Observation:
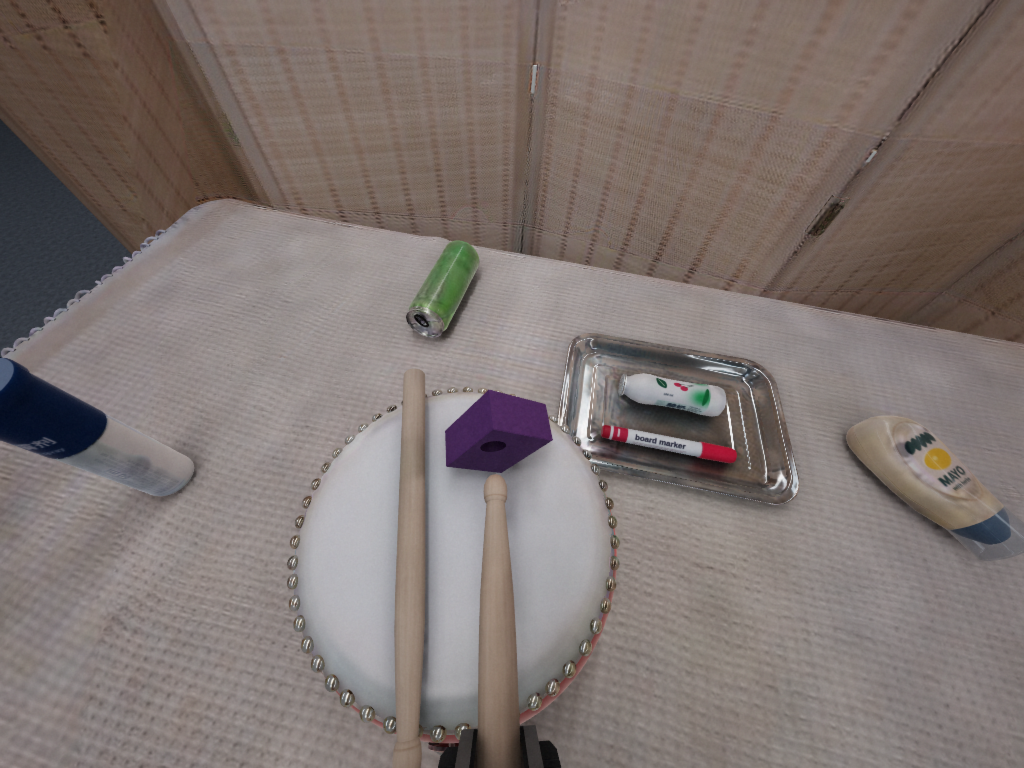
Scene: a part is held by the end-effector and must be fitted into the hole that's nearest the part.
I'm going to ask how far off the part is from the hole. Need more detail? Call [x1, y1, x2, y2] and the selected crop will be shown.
[420, 430, 600, 610]
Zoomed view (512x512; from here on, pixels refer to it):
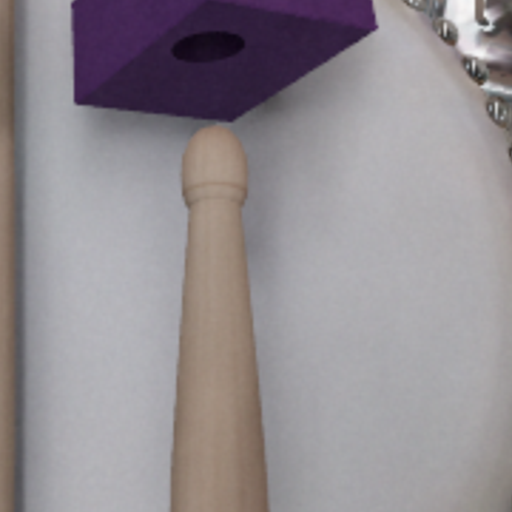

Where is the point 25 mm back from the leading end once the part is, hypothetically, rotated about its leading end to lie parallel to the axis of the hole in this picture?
(227, 253)

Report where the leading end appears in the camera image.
(214, 128)

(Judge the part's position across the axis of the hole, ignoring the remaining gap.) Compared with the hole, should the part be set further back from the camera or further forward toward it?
Further forward

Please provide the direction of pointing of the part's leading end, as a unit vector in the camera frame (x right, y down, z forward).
[-0.04, -0.79, 0.61]

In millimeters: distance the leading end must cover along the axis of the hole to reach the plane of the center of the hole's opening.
16.7 mm

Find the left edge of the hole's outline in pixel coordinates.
(171, 51)

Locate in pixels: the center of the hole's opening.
(208, 47)

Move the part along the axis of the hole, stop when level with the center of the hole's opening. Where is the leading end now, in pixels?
(206, 52)

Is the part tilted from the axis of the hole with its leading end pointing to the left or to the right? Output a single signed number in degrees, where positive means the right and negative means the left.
5

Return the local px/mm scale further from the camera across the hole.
1.9

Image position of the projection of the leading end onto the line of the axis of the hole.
(216, 123)

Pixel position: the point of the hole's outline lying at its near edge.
(206, 32)
